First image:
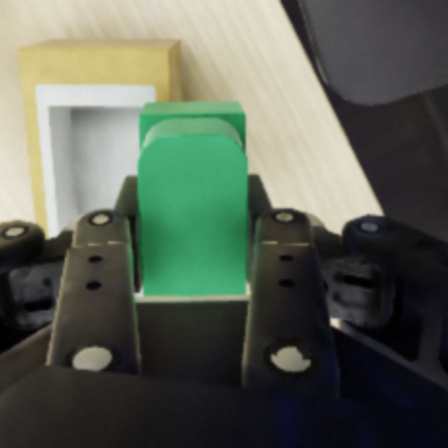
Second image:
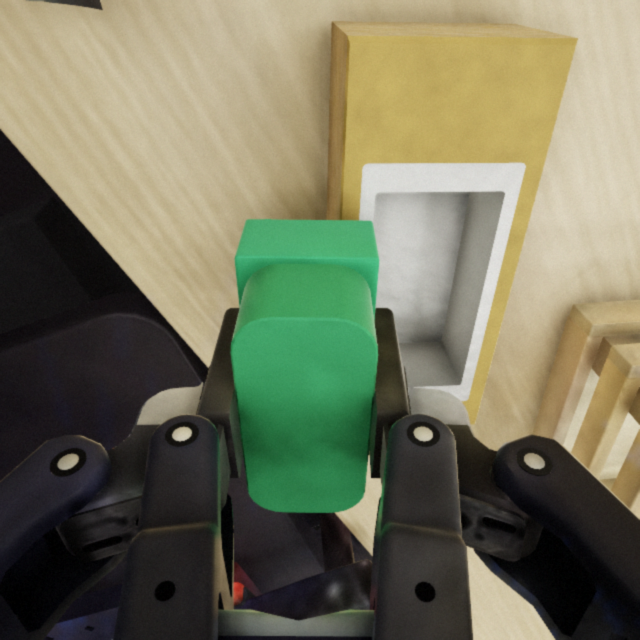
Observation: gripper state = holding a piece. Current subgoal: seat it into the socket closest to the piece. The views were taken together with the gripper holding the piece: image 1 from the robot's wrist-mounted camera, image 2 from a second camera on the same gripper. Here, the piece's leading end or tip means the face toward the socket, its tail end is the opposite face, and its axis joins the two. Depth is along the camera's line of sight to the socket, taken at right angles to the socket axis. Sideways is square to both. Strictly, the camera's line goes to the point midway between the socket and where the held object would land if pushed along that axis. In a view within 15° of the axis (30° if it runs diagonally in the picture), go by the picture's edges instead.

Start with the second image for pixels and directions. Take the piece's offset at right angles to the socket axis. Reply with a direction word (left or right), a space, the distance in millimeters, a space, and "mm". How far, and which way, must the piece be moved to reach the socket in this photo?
right 32.6 mm
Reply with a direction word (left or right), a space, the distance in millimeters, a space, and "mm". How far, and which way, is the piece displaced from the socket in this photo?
left 32.6 mm
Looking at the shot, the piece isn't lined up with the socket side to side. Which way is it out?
Left
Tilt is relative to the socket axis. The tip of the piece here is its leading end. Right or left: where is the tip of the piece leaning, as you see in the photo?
right
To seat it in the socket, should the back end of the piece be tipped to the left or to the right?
right
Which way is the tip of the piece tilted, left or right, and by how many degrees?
Right, 5 degrees
